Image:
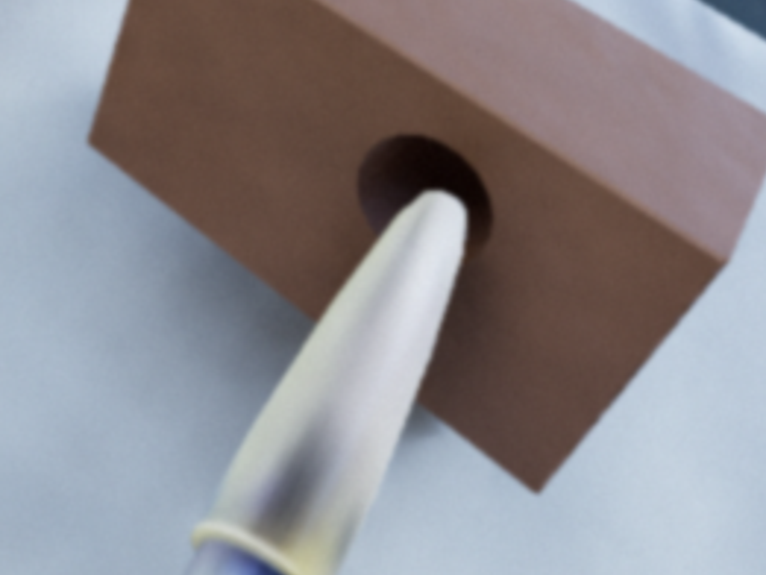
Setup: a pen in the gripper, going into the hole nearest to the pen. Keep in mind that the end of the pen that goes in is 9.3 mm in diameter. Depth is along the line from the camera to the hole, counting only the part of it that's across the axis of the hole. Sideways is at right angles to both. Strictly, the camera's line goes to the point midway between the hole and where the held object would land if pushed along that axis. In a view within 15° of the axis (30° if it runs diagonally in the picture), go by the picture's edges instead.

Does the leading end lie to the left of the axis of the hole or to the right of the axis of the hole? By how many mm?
Right, 1.6 mm
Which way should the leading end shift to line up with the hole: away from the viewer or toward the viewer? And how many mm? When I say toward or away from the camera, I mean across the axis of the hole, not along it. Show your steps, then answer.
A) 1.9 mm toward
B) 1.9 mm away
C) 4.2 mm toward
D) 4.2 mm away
Leading end at [444, 204], hole at [422, 202]
Gap along the axis ≈ 3.4 mm
Pushed straight in, it lands at [459, 188]
Its miss has a component of 36.1 px toward the viewer
Scale that way ≈ 8.57 px/mm
Offset = 36.1 / 8.57 = 4.2 mm
Answer: D
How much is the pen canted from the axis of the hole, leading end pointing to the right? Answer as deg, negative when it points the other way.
-12
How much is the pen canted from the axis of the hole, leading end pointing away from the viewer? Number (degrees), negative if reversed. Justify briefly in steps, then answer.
If it were straight, the pen would be seen about 37° from end-on
It's seen about 51° from end-on
Its tail end leans 51 - 37 = 14° away from the viewer, so its leading end points toward the viewer
Answer: -14
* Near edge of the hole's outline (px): [464, 158]
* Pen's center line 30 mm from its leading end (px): [294, 497]
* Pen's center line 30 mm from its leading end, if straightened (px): [260, 398]
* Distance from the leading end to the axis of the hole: 4.5 mm
